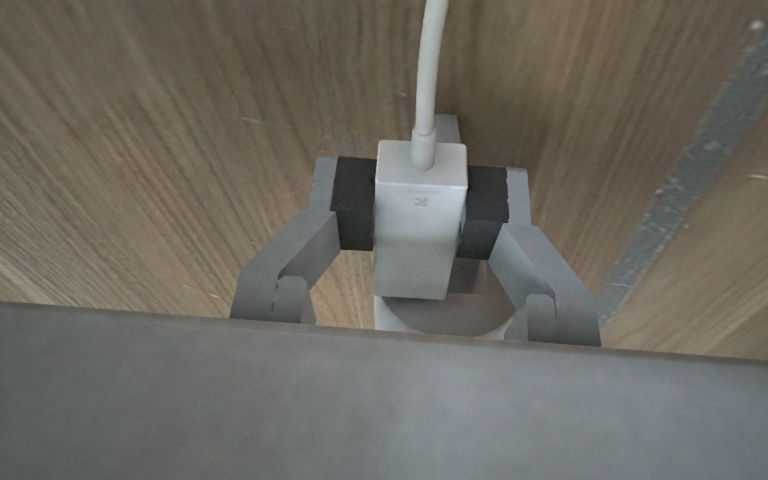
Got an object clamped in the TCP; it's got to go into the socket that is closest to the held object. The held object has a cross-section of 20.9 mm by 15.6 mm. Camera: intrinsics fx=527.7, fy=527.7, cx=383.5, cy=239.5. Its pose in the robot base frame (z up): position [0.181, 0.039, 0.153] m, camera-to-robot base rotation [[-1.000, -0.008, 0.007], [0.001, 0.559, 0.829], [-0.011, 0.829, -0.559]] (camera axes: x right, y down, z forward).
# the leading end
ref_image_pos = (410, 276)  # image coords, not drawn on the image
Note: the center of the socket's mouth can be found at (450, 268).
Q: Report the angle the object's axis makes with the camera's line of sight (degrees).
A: 32
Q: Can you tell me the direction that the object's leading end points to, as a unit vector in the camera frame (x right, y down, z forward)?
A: [-0.01, 0.58, 0.81]
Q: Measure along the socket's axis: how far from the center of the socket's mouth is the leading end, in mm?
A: 2.8 mm
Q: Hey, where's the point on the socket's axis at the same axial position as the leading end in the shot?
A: (451, 263)
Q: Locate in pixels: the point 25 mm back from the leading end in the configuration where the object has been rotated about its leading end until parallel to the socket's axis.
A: (414, 227)
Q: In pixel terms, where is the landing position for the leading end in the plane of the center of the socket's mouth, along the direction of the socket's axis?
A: (409, 280)
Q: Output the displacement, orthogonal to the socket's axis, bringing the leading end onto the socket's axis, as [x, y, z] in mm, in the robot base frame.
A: [-12.5, 0.0, -4.5]
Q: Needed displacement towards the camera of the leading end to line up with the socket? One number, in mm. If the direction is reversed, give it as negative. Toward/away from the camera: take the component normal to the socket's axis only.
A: -6.4
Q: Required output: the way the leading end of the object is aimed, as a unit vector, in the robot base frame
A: [0.01, 1.00, 0.03]
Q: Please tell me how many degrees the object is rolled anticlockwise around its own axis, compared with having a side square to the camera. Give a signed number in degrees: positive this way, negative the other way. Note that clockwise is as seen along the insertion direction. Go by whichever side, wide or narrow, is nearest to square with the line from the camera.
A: 2
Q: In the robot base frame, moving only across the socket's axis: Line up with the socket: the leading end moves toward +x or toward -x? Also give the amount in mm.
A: 12.5 mm -x
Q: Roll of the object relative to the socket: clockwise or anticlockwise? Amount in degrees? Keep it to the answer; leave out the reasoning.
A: 1° clockwise
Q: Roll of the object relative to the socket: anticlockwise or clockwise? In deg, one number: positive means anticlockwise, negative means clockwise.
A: -1
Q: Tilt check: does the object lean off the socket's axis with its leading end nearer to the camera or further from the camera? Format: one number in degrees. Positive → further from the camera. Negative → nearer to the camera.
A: -2
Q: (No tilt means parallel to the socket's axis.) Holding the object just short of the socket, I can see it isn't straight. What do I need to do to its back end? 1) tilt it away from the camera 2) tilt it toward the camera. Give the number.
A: 2
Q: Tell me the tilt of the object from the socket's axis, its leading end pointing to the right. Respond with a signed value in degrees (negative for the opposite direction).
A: 0
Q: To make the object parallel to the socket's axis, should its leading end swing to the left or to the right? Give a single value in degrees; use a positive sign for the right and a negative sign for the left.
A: 0
